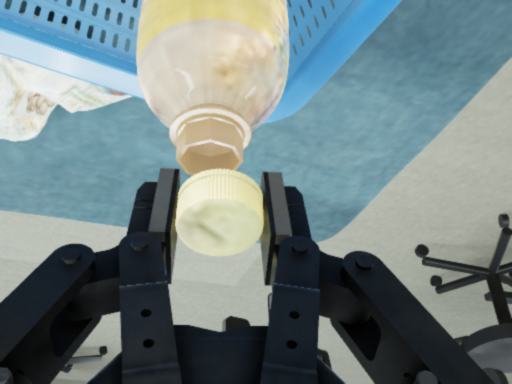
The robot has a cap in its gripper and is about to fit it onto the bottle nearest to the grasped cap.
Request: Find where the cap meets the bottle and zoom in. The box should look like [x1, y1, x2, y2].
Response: [120, 100, 320, 300]
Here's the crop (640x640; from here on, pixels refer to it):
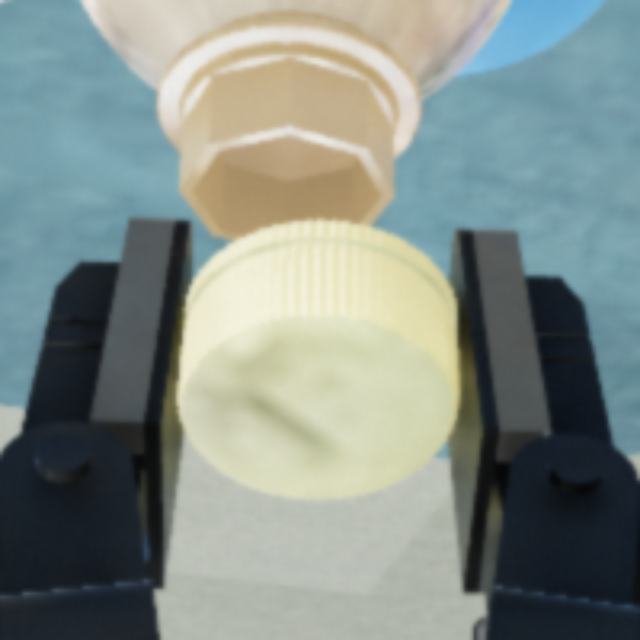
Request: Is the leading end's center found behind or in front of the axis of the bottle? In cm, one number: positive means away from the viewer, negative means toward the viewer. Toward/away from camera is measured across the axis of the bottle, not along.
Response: -0.2
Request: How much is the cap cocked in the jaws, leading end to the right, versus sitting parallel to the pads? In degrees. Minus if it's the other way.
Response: 0
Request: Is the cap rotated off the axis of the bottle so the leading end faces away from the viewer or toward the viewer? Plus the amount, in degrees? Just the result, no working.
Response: away, 14°
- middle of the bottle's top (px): (286, 193)
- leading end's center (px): (321, 322)
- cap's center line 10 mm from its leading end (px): (320, 387)
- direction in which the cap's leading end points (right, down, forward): [-0.04, -0.69, 0.73]
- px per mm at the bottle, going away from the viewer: 5.1
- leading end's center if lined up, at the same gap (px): (283, 330)
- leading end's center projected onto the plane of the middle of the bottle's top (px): (322, 185)
